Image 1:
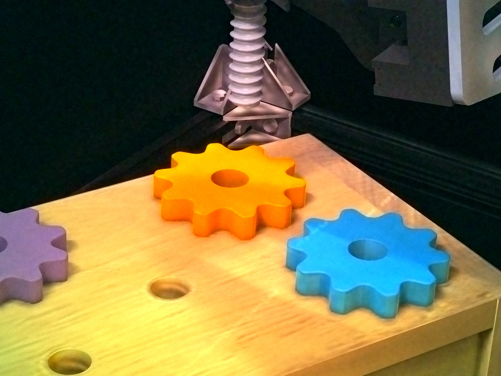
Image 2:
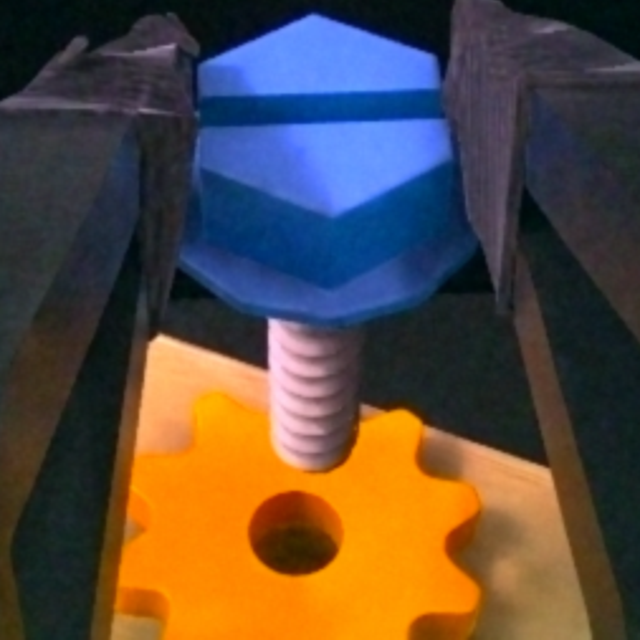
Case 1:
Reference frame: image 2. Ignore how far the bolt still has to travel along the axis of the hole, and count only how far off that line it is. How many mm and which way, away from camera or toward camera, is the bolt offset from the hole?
3 mm toward the camera.

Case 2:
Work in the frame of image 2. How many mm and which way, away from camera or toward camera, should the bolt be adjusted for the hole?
3 mm away from the camera.

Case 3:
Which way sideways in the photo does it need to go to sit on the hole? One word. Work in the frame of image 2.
left

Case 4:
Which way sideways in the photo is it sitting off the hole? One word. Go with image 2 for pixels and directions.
right
